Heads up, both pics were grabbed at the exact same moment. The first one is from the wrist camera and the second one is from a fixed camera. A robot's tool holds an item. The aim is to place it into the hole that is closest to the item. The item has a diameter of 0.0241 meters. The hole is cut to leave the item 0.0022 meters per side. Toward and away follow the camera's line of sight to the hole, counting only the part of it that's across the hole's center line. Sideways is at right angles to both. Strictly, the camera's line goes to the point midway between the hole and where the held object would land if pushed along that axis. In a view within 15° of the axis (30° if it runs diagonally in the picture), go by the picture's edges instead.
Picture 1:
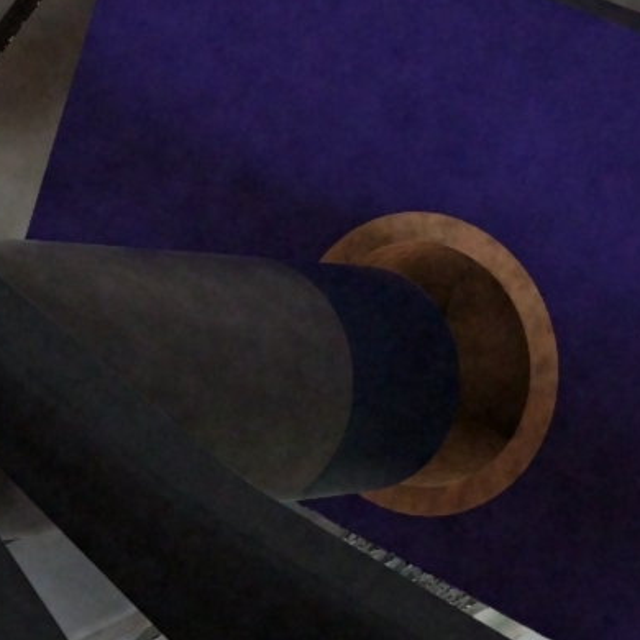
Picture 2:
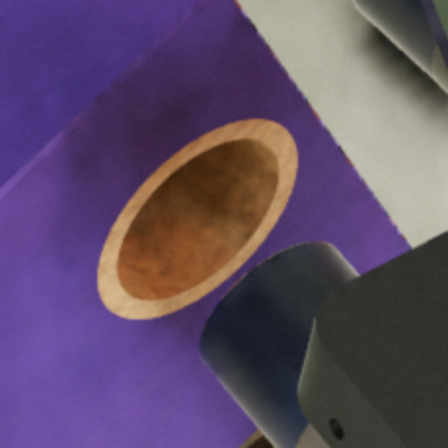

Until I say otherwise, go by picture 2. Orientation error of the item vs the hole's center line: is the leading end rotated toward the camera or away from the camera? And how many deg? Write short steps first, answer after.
If it were straight, the item would be seen about 62° from end-on
It's seen about 65° from end-on
Its tail end leans 65 - 62 = 3° away from the camera, so its leading end points toward the camera
=> toward, 3°

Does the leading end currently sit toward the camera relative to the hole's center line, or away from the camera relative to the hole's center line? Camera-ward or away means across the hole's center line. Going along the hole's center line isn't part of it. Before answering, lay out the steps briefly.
Picture 2: leading end at [268, 303], hole at [199, 220]
Picture 1: leading end at [362, 377], hole at [417, 364]
Let g be the gap along the axis, d the offset away from picture 2's camera, and s the offset to the right in picture 2
s ≈ -1.3 mm
In picture 2 it looks 14.7 mm out along the axis: 0.86 g + 0.5 d = 14.7
In picture 1 it looks 0.3 mm across the axis (down is positive): -0.52 d + 0.86 s = 0.3
Solving: g = 18.7 mm, d = -2.7 mm
=> toward

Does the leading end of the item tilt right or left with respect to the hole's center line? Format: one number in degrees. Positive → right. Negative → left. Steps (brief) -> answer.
Leading end at [268, 303]
10 mm back along its center line: [311, 354]
If it were straight, that would be at [314, 349]
The difference has a component of 5.0 px left
At about 7.35 px/mm, that's 5.0 / 7.35 = 0.7 mm
Its tail end leans asin(0.7 / 10) = 4° that way, so its leading end points right
=> 4

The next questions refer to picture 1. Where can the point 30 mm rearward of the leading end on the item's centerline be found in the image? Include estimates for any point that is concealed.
[199, 382]

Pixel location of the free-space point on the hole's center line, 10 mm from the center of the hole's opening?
[376, 372]

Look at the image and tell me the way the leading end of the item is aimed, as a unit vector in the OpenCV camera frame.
[0.49, 0.06, 0.87]

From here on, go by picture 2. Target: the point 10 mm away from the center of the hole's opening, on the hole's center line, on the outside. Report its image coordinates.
[243, 264]

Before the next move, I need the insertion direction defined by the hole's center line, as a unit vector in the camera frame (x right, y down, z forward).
[-0.64, -0.64, 0.43]

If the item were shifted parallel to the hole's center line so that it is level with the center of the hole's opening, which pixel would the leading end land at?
[185, 220]

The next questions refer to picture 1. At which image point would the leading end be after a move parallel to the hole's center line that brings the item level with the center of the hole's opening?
[441, 362]

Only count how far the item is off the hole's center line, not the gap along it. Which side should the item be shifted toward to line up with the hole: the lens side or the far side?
the far side

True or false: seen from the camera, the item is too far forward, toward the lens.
True
